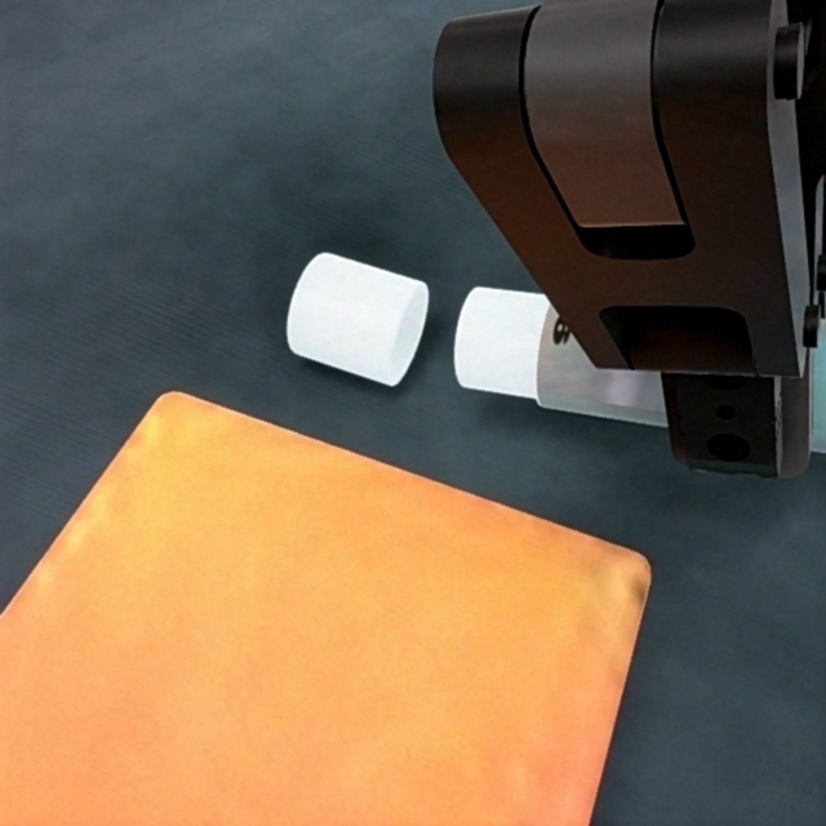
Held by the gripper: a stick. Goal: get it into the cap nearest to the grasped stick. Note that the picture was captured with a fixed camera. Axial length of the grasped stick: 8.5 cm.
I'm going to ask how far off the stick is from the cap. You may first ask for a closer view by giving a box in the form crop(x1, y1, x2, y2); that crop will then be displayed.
crop(310, 160, 610, 460)
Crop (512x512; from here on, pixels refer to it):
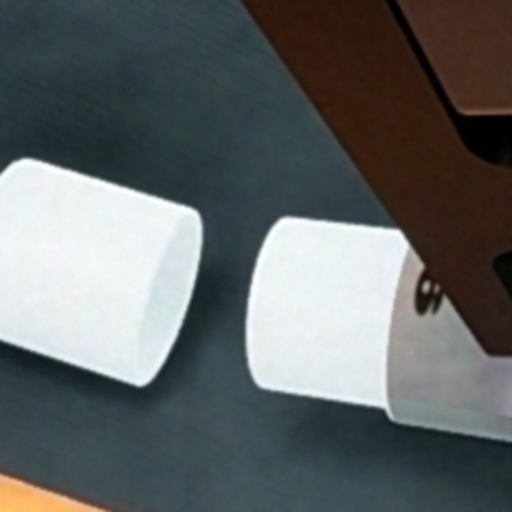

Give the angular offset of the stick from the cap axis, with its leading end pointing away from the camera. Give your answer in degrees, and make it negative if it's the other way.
9

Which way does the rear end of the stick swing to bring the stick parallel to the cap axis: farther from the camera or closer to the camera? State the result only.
farther

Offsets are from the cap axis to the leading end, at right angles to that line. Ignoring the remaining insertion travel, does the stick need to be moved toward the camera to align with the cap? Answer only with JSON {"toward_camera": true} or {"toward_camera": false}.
{"toward_camera": false}

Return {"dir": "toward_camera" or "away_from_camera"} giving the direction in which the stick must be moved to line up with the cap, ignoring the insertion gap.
{"dir": "away_from_camera"}

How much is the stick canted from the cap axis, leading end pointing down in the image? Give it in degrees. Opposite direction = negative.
9

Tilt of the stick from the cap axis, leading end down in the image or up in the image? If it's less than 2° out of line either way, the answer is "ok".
down

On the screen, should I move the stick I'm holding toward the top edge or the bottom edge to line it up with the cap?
bottom

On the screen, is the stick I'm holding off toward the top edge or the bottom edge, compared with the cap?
top
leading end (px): [275, 303]
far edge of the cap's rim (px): [185, 303]
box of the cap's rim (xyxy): [137, 221, 198, 375]
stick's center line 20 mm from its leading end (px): [442, 326]
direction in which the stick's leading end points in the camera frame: [-0.92, -0.16, 0.36]
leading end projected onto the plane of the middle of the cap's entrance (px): [155, 264]
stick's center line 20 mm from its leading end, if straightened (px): [438, 355]
